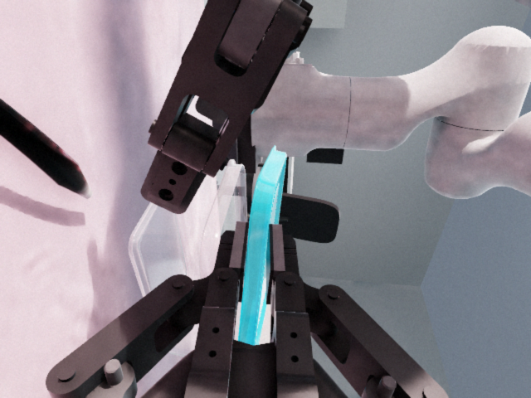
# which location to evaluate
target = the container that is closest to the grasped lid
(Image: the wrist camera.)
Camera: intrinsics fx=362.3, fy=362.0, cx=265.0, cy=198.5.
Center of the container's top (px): (237, 267)
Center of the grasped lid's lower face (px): (256, 256)
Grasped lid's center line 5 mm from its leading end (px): (262, 258)
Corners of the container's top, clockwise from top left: (244, 153), (249, 276), (229, 380), (213, 251)
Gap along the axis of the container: 1.38 cm
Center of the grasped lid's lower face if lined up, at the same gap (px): (255, 269)
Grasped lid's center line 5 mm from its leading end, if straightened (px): (262, 257)
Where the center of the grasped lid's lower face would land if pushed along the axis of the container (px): (237, 255)
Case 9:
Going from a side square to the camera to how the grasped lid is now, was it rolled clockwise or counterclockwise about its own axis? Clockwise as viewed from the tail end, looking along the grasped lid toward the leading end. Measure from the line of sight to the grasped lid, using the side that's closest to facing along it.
Counterclockwise
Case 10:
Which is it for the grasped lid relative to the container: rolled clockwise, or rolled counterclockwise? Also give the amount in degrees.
Clockwise, 16 degrees
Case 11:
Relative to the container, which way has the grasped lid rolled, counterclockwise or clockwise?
Clockwise
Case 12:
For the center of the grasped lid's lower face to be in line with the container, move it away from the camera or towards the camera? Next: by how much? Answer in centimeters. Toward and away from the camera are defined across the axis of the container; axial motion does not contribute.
Unclear from this view: somewhere between 0.00 cm and 2.00 cm away. A closer look or another angle would help.
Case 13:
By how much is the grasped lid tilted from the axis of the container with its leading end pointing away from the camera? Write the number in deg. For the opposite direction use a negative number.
-1
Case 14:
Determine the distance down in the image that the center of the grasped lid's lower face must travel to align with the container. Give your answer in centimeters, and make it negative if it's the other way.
0.88
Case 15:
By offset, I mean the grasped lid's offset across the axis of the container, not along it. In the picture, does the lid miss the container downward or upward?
It misses upward in the picture.
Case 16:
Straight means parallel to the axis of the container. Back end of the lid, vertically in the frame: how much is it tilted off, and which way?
4°, down
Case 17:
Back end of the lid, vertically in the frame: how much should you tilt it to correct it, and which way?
4°, up
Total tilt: 4 degrees
